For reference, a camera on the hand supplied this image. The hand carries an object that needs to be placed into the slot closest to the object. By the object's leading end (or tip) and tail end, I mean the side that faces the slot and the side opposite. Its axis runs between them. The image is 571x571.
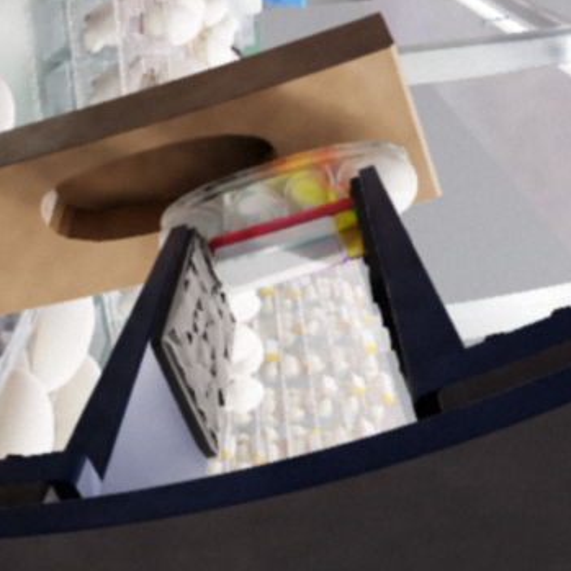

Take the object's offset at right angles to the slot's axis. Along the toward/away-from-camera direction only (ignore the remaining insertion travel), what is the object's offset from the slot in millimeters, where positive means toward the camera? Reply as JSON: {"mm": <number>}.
{"mm": 7.0}

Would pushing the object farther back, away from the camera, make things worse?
No

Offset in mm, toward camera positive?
7.0 mm

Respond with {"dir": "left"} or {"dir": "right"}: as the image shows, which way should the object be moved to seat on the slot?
{"dir": "left"}

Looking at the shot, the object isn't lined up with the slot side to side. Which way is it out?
Right

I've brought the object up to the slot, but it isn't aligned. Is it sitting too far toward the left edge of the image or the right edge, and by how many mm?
The right edge, 30.1 mm
